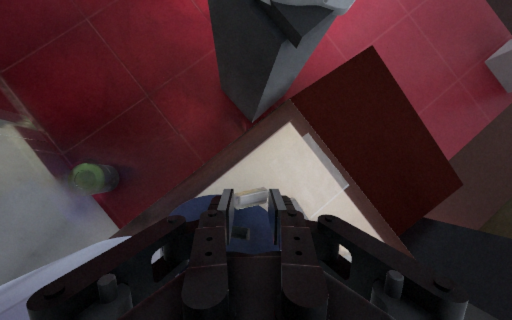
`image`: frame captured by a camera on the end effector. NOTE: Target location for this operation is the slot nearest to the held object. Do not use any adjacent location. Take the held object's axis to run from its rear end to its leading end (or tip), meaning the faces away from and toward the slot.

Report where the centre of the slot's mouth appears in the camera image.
[226, 230]
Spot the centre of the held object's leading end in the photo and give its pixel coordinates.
[250, 205]
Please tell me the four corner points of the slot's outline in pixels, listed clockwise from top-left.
[206, 222], [247, 228], [247, 239], [203, 232]
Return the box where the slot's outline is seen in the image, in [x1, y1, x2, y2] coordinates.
[203, 222, 247, 239]
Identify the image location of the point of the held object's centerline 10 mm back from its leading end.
[250, 193]
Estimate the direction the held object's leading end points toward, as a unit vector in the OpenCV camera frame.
[-0.04, 0.93, 0.35]
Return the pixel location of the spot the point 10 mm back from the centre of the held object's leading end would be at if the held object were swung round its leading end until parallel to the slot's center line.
[253, 194]
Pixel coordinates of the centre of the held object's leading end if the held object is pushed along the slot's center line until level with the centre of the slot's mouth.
[246, 222]
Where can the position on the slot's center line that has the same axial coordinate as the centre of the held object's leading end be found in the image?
[230, 211]
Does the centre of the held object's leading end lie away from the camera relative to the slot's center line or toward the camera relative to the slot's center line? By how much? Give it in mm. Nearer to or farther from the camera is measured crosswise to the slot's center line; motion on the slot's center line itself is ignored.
12.1 mm away
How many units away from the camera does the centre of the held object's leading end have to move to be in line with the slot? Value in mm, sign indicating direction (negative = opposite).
-12.1
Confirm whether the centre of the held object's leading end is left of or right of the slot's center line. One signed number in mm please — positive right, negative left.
13.0
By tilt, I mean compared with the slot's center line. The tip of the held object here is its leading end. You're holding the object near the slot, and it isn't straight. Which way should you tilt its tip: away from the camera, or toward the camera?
away
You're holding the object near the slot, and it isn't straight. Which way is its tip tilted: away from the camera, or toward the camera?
toward
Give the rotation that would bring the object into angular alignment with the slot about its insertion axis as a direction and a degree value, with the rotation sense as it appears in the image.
clockwise 28 deg
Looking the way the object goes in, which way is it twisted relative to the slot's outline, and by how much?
Counterclockwise, 28°
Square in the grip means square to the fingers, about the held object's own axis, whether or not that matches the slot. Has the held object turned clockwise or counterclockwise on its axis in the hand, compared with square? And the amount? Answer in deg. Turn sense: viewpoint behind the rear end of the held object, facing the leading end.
27 degrees counterclockwise
